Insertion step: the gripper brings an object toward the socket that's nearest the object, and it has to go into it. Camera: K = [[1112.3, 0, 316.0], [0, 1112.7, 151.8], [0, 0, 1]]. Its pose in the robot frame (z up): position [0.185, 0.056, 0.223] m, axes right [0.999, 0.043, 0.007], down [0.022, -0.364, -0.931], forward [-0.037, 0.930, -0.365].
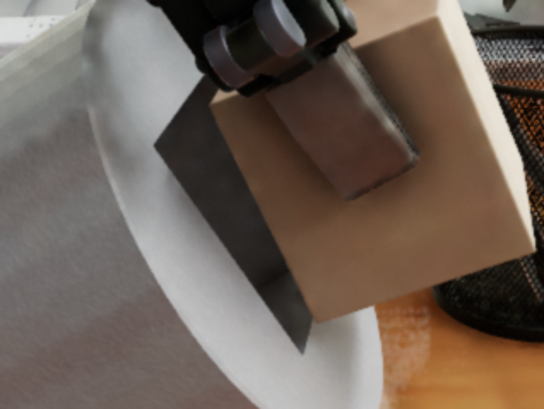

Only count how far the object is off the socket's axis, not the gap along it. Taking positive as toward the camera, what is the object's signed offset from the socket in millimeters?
-4 mm
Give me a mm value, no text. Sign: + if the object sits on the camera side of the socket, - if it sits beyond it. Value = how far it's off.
-4
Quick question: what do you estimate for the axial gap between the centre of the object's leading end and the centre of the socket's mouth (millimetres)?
10 mm
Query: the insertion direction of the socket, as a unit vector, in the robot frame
[-0.83, 0.07, -0.55]
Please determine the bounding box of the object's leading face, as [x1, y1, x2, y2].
[207, 37, 338, 325]
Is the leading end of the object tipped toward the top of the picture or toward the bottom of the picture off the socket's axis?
up
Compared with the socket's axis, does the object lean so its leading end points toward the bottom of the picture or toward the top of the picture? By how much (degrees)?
up, 8°
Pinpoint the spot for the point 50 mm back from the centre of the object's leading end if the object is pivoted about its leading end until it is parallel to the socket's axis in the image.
(442, 83)
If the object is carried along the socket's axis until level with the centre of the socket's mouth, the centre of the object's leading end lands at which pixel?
(251, 189)
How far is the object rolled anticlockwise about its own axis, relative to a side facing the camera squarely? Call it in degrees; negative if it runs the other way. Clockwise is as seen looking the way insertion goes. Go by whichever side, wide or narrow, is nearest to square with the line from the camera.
18
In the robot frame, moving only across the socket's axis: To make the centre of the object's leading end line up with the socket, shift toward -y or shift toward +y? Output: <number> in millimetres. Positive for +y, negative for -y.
-5
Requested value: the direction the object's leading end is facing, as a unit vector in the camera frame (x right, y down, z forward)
[-0.91, 0.34, 0.25]
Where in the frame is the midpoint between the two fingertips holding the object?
(407, 153)
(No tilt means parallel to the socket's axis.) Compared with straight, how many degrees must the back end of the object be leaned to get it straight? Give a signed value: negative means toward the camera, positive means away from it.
-3°
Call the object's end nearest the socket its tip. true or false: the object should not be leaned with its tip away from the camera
false
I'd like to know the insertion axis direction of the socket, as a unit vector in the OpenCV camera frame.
[-0.83, 0.46, 0.30]
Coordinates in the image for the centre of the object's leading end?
(280, 173)
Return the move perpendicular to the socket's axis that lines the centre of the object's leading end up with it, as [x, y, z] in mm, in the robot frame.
[0.7, -5.0, -1.8]
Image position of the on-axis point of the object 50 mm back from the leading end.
(455, 108)
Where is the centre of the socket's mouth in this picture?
(252, 203)
